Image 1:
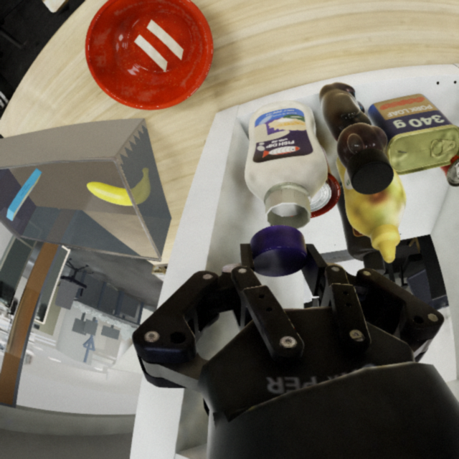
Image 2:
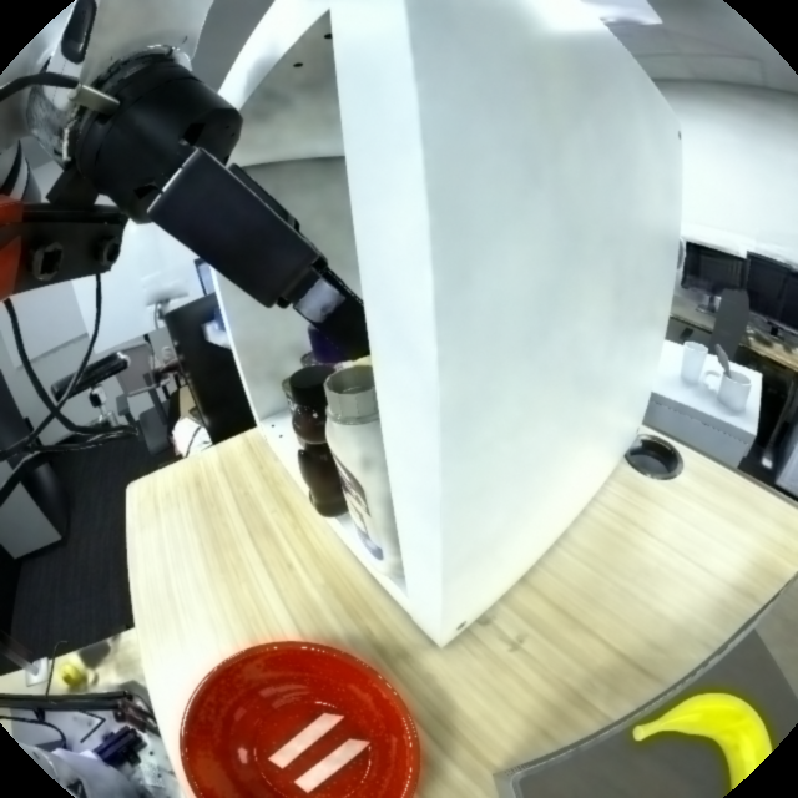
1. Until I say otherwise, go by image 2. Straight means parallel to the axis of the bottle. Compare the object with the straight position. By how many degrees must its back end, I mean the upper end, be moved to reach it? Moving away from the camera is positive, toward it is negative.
-5°
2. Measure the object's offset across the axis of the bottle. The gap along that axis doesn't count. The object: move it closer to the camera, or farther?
Farther
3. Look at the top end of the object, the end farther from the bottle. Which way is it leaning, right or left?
Left
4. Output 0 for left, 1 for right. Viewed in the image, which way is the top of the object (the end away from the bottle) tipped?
0
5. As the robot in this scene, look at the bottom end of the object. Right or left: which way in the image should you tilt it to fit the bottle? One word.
left
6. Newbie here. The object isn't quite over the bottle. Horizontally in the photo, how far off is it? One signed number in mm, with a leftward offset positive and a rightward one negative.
-1.9 mm
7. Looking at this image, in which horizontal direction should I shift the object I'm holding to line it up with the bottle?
To the left.
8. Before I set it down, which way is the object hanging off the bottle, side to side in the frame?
Right
